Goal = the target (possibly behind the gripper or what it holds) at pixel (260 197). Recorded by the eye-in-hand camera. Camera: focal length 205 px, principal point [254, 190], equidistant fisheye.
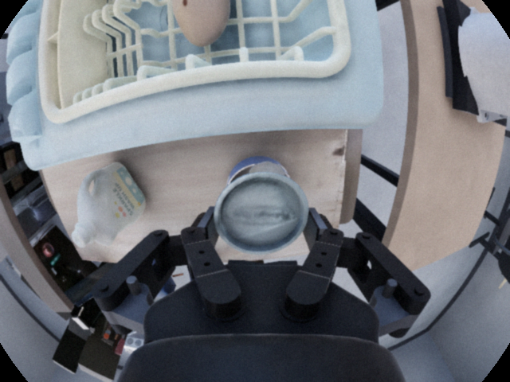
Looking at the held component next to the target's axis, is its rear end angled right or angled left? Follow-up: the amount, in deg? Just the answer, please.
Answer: 1° right
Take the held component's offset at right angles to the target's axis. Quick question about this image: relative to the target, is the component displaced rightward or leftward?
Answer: It's displaced leftward.
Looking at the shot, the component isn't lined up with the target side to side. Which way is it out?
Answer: Left
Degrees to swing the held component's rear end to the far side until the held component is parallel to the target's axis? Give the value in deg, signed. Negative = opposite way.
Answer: 1
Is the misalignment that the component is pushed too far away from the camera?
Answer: No
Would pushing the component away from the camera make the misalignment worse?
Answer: No
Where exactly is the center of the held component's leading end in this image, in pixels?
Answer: [261, 212]
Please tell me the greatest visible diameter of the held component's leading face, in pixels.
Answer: 79
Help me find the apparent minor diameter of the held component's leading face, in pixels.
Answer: 68
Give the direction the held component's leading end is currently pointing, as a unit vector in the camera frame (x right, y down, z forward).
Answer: [-0.08, -0.40, 0.91]
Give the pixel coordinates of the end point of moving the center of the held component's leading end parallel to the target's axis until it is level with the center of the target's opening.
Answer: [257, 192]
